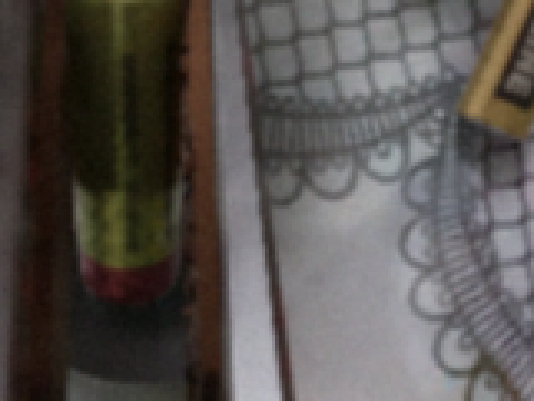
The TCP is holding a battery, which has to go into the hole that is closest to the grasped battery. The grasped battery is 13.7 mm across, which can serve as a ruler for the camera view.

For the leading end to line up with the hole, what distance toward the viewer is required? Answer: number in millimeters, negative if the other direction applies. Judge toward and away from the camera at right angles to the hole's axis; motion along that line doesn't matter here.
-1.0
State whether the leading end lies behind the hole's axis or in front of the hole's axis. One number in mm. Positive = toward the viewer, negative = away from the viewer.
1.0
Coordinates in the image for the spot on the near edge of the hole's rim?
(147, 333)
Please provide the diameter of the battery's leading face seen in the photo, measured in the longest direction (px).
85 px
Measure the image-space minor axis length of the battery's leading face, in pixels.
60 px
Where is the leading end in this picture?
(130, 282)
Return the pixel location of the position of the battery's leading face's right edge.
(172, 281)
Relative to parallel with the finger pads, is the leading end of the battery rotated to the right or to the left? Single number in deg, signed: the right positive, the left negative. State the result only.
0.0
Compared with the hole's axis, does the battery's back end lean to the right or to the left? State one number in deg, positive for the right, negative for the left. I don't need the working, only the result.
1.4
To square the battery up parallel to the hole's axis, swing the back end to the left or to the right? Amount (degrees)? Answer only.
left, 1.4 degrees
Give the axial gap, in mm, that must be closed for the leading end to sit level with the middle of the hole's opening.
2.6 mm
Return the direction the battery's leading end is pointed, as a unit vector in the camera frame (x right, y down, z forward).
[-0.04, 0.80, 0.59]
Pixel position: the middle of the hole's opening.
(145, 289)
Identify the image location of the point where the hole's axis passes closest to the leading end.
(144, 276)
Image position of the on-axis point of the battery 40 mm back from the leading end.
(125, 41)
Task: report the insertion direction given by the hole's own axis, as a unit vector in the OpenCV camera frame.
[-0.02, 0.79, 0.61]
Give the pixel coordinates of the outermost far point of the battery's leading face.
(128, 253)
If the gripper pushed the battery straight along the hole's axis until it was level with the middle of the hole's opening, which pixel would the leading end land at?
(130, 295)
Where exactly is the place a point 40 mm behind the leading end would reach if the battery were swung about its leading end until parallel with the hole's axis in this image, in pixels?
(117, 46)
